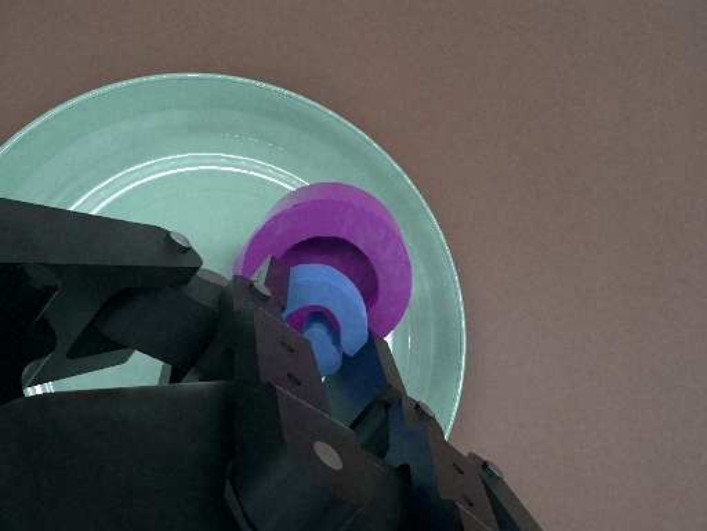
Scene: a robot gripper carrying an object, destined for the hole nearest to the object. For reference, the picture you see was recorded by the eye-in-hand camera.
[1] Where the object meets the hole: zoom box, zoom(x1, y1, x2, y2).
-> zoom(190, 160, 430, 400)
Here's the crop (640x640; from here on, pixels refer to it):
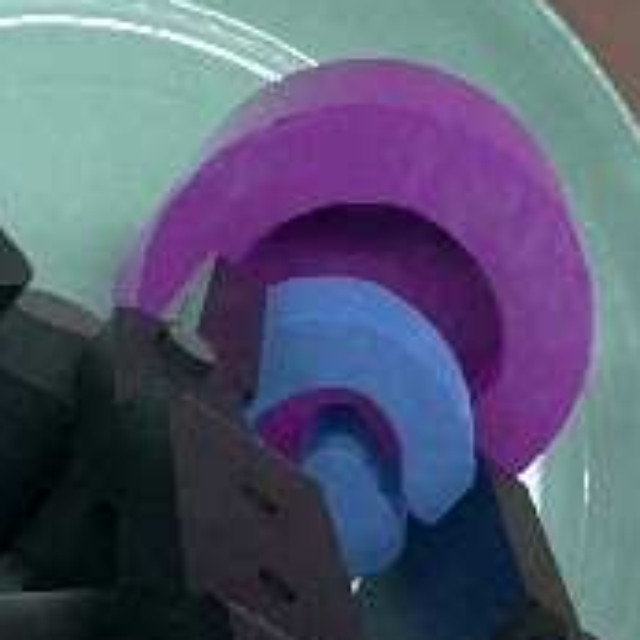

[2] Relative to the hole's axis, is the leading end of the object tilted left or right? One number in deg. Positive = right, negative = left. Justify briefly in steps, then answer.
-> Leading end at x=329, y=403
10 mm back along its center line: x=324, y=442
If it were straight, that would be at x=323, y=443
The difference has a component of 0.2 px right
At about 9.44 px/mm, that's 0.2 / 9.44 = 0.0 mm
Its rear end leans asin(0.0 / 10) = 0° that way
Final answer: 0

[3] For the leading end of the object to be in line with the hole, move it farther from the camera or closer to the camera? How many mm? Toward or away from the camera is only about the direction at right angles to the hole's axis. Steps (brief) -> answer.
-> Leading end at x=329, y=403, hole at x=365, y=330
Gap along the axis ≈ 10.4 mm
Pushed straight in, it lands at x=334, y=366
Its miss has a component of 39.2 px farther from the camera
Scale that way ≈ 7.76 px/mm
Offset = 39.2 / 7.76 = 5.1 mm
Final answer: 5.1 mm closer
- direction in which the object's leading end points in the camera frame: [-0.01, -0.34, 0.94]
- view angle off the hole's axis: 22 deg
